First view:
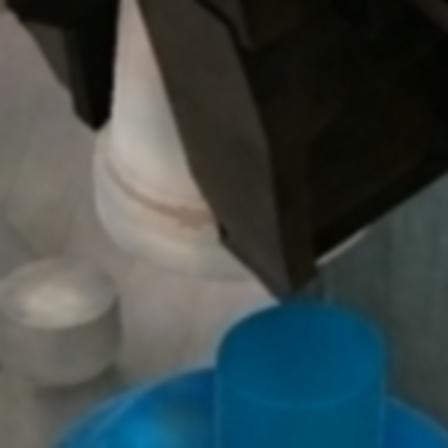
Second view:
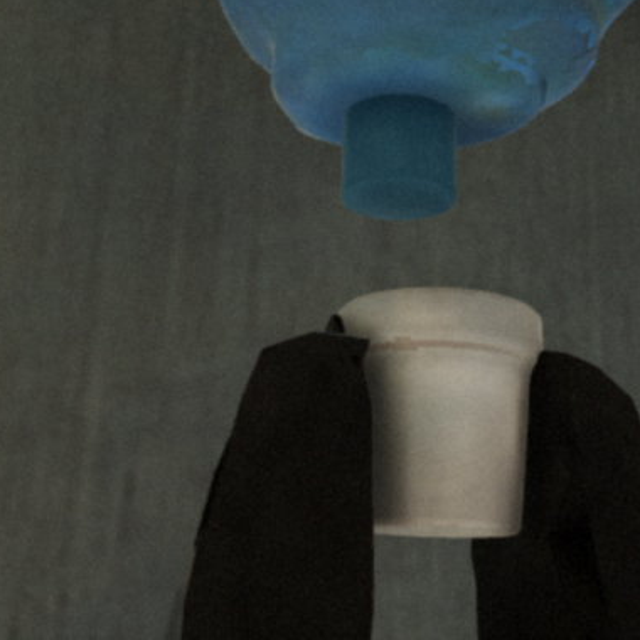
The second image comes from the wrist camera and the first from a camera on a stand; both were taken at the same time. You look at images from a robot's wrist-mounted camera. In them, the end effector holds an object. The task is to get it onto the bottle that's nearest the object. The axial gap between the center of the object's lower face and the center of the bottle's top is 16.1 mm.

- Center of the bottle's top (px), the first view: [301, 350]
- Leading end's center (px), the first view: [239, 195]
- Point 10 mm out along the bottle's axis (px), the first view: [304, 259]
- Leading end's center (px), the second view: [438, 318]
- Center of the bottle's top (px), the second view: [399, 202]
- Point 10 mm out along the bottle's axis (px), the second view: [397, 275]
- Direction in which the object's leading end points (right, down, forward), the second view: [0.03, -0.89, 0.46]
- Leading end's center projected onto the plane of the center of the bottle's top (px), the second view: [439, 195]
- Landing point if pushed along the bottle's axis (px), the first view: [236, 343]
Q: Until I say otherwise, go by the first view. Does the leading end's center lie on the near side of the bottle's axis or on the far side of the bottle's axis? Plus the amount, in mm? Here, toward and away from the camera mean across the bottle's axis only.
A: 1 mm to the far side
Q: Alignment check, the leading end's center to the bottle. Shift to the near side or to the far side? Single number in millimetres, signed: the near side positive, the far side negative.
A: 1
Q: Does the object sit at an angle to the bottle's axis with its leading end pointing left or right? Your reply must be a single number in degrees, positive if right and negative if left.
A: 1.5
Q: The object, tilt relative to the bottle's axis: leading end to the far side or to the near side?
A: Far side
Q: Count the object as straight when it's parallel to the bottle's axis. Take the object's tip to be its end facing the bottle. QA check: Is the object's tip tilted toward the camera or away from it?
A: The tip is tilted 3.5° away from the camera.
